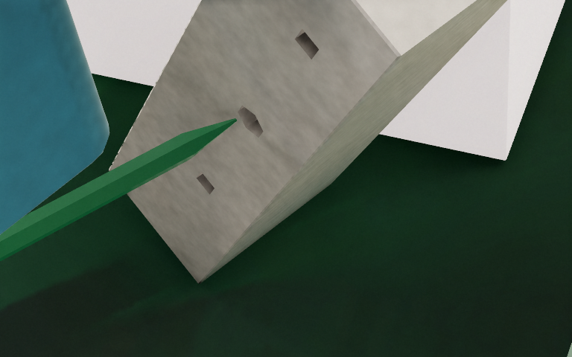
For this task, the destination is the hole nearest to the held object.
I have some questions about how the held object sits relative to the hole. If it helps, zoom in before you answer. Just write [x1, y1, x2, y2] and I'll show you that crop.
[130, 70, 300, 240]
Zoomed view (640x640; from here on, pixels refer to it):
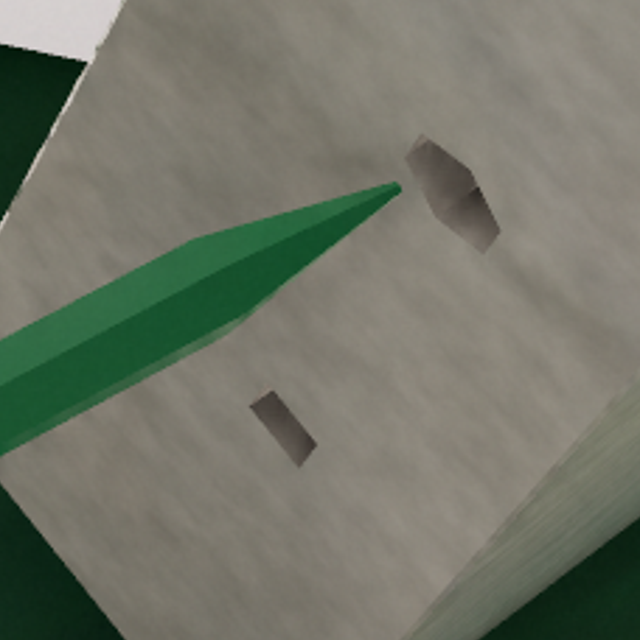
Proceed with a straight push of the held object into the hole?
Not yet. Swing the held object's back end 6° down in the image and 9° away from the camera, pivoting on its leading end. Shift the held object 2.6 mm down in the image and 2.3 mm towards the camera. Then slide it straight in.
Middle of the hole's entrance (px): (452, 194)
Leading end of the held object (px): (397, 187)
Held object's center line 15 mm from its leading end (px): (232, 275)
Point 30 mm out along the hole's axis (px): (119, 433)
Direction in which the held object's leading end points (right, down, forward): [0.73, -0.42, 0.55]
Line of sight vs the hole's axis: 66°
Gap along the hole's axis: 2.1 mm
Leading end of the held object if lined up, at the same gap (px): (429, 210)
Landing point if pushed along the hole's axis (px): (420, 171)
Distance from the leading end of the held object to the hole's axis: 3.4 mm
